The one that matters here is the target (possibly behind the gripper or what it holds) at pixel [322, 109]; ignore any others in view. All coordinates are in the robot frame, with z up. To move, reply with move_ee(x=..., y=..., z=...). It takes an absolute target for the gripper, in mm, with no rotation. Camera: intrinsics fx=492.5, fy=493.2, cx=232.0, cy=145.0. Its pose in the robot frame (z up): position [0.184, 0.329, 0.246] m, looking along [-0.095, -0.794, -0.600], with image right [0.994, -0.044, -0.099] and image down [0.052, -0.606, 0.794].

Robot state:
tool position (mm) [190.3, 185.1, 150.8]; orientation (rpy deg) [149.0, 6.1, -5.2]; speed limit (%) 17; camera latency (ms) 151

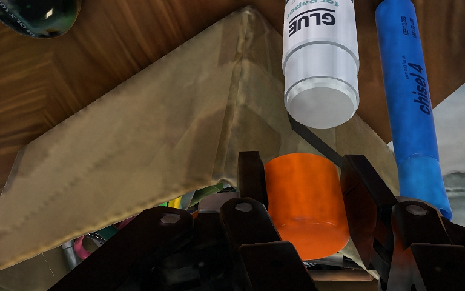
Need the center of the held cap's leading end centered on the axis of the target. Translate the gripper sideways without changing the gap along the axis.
move_ee(x=196.9, y=203.9, z=150.8)
